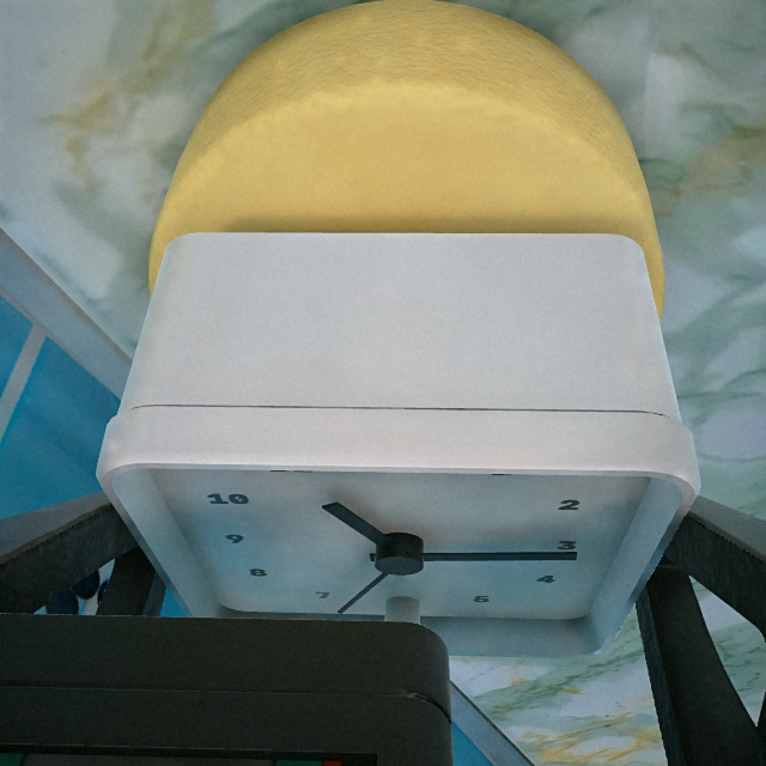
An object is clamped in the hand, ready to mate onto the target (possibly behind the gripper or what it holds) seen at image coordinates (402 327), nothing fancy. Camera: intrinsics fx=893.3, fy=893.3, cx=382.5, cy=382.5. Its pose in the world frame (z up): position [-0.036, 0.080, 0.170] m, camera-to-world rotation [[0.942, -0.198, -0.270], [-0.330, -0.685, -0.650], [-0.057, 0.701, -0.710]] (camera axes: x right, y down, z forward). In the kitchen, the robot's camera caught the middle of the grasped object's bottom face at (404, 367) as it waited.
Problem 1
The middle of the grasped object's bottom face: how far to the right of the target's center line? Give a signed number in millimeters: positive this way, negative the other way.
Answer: 1
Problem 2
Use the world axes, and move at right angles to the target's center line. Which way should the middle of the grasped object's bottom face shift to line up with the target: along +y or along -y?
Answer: +y
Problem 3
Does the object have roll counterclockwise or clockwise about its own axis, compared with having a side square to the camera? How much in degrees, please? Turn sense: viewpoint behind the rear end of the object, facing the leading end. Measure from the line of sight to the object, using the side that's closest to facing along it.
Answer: counterclockwise, 2°
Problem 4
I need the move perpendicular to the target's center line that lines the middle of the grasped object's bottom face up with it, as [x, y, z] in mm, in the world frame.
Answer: [-0.6, 1.0, 0.0]
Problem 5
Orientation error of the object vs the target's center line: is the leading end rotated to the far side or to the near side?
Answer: near side
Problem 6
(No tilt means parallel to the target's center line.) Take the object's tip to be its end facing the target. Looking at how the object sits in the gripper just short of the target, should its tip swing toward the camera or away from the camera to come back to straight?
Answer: Its tip should swing 12° away from the camera.
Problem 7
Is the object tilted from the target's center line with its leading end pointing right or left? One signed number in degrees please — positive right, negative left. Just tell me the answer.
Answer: -1
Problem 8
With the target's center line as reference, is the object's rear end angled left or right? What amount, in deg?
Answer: right, 1°
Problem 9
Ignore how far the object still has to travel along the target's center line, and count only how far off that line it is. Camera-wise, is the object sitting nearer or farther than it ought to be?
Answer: farther
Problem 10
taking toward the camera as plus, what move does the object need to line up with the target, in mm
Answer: +1 mm
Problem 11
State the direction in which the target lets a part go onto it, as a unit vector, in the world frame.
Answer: [0.00, 0.00, -1.00]
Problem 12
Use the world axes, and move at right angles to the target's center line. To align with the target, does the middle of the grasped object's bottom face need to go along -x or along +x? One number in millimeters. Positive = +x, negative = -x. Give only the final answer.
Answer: -1
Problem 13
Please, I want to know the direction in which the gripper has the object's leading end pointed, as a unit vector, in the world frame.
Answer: [0.05, 0.20, -0.98]
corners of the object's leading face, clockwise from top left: (157, 226), (651, 227), (578, 465), (239, 460)
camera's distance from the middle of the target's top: 17.8 cm
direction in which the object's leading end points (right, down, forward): [0.04, -0.83, 0.55]
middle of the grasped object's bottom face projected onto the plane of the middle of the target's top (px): (406, 330)
